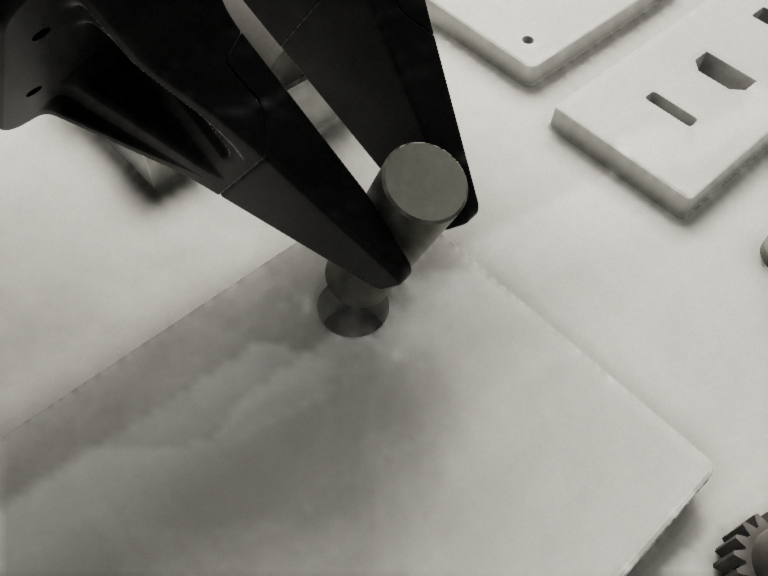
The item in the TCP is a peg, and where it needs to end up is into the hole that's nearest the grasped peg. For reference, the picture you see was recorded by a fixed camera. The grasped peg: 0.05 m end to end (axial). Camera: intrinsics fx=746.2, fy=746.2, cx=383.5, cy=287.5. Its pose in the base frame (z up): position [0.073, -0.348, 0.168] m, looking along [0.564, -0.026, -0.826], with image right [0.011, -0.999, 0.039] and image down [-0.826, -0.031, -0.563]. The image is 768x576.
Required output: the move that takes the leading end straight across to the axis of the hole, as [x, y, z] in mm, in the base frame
[-5.8, 1.0, 0.0]
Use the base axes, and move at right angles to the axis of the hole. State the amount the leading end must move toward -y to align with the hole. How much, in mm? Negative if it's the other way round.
-1
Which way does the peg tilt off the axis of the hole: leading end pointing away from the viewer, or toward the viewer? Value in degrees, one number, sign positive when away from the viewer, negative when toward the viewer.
15
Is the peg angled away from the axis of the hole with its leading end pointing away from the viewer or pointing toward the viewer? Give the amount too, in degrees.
away, 15 degrees
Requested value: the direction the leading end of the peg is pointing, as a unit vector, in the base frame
[0.24, 0.24, -0.94]
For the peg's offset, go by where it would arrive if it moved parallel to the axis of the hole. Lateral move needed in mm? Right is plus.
-1 mm
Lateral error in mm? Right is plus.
1 mm
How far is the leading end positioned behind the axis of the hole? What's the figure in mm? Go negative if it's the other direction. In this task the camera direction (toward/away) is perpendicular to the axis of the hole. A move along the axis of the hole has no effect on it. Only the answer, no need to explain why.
6
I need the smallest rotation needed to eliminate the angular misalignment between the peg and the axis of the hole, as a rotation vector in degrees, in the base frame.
[-14, 14, 0]
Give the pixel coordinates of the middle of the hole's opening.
[353, 306]
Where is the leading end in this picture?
[358, 276]
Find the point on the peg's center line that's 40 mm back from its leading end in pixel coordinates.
[409, 204]
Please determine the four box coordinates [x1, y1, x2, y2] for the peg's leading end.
[324, 244, 390, 308]
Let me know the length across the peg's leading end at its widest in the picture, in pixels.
68 px
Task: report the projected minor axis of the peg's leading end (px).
62 px
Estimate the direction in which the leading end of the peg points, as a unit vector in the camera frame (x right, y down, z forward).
[-0.27, 0.32, 0.91]
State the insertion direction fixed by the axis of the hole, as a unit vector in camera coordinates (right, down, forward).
[-0.04, 0.56, 0.83]
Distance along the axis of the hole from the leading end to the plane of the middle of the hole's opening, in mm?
4 mm
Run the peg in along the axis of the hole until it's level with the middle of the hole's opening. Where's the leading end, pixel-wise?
[357, 286]
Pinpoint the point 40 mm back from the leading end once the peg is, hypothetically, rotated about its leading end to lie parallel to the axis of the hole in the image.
[360, 155]
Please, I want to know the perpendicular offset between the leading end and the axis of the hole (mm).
6 mm
